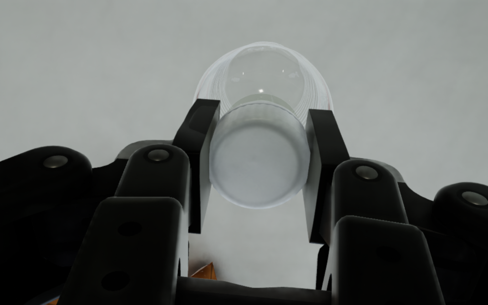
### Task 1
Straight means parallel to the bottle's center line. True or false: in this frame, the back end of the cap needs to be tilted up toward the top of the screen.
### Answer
True
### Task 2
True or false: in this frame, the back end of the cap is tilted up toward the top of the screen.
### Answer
False
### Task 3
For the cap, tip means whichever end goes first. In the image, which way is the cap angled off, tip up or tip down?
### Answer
Tip up
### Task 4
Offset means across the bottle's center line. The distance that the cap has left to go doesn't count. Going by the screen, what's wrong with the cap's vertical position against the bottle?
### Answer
It's high
